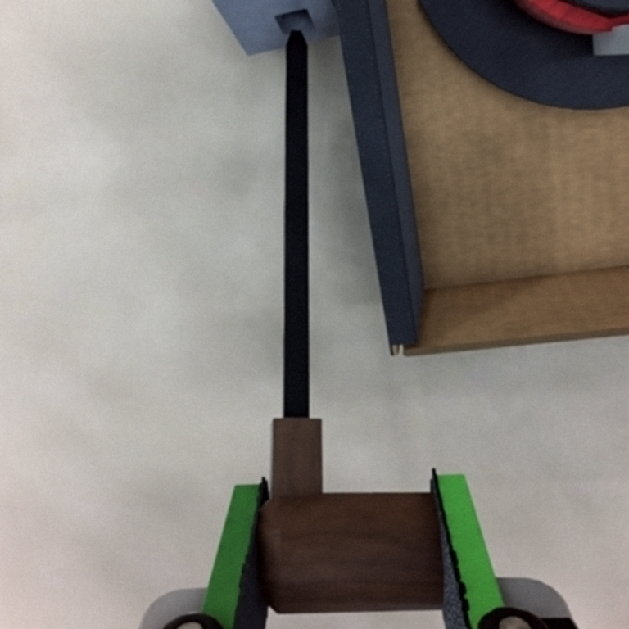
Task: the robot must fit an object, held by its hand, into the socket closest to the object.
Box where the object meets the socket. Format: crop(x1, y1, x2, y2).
crop(210, 0, 400, 190)
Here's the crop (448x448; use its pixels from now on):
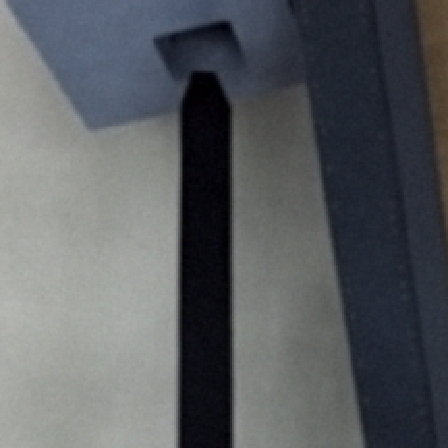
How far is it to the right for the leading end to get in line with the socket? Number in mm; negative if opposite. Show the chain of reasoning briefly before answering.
Leading end at [203, 77], socket at [201, 52]
Gap along the axis ≈ 1.6 mm
Pushed straight in, it lands at [202, 65]
Its miss has a component of 0.6 px to the right
Scale that way ≈ 8.62 px/mm
Offset = 0.6 / 8.62 = 0.1 mm
Answer: -0.1
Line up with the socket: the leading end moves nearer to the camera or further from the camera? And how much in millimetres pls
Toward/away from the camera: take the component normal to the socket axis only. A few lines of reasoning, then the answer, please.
Leading end at [203, 77], socket at [201, 52]
Gap along the axis ≈ 1.6 mm
Pushed straight in, it lands at [202, 65]
Its miss has a component of 12.9 px further from the camera
Scale that way ≈ 5.33 px/mm
Offset = 12.9 / 5.33 = 2.4 mm
Answer: 2.4 mm nearer
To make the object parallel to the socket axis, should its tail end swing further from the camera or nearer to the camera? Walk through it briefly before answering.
If it were straight, the object would be seen about 56° from end-on
It's seen about 51° from end-on
Its tail end leans 56 - 51 = 5° nearer to the camera, so its leading end points further from the camera
Answer: Further
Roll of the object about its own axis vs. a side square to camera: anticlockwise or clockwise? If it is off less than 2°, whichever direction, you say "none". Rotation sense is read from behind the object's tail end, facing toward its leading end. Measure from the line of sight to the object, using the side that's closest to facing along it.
Clockwise
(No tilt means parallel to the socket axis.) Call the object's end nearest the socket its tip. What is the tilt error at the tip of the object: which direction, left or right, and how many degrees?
Right, 4°
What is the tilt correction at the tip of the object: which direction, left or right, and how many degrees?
Left, 4°
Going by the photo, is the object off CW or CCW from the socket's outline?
It's off 21° CW.
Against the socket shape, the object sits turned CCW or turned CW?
CW
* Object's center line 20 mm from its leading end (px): [203, 226]
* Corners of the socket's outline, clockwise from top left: [150, 37], [229, 19], [249, 66], [174, 83]
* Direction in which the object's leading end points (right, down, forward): [-0.01, -0.96, 0.28]
